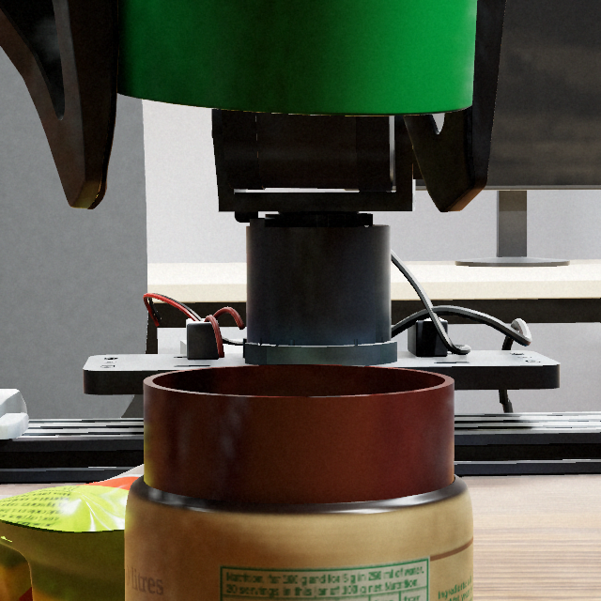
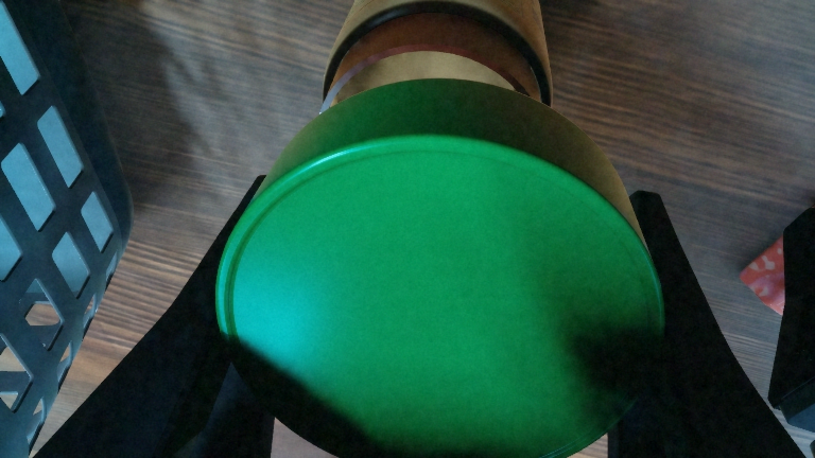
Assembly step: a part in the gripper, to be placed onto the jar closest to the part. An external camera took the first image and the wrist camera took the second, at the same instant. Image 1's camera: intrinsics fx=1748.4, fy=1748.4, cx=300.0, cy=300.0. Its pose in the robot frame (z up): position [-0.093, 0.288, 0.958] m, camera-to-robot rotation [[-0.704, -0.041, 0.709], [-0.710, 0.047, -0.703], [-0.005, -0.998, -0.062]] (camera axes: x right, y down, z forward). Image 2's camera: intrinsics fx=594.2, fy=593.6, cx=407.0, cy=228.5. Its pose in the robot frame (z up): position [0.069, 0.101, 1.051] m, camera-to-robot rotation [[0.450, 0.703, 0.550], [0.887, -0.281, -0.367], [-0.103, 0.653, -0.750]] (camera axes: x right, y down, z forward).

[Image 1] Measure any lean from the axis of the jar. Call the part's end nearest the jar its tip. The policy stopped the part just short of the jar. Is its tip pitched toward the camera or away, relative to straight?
Its tip is pitched away from the camera.
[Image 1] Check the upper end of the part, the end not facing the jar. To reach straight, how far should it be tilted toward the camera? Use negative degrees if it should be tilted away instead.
-8.8°
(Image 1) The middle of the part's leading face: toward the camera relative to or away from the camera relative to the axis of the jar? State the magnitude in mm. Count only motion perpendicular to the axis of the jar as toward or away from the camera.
toward, 14.2 mm
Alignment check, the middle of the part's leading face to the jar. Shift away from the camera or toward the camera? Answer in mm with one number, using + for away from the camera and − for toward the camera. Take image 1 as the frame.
14.2
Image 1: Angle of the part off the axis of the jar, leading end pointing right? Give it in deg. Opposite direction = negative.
-3.1
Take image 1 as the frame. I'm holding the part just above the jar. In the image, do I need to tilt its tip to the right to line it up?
Yes
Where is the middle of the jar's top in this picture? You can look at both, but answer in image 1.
[299, 378]
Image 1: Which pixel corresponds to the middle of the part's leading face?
[289, 94]
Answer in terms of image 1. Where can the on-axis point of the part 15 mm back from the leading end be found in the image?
[293, 10]
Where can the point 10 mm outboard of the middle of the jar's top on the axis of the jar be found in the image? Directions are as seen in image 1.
[299, 326]
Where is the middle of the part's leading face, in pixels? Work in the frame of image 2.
[440, 261]
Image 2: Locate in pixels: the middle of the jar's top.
[428, 153]
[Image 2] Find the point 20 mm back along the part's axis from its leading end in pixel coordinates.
[431, 338]
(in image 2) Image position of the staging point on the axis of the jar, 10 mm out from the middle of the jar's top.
[425, 176]
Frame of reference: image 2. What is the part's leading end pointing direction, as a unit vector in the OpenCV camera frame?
[0.11, -0.52, 0.85]
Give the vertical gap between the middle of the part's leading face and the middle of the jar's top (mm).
53.1 mm
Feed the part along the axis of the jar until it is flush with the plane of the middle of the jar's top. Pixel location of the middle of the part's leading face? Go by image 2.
[453, 109]
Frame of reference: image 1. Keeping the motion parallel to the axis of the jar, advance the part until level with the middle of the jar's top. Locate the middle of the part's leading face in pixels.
[290, 387]
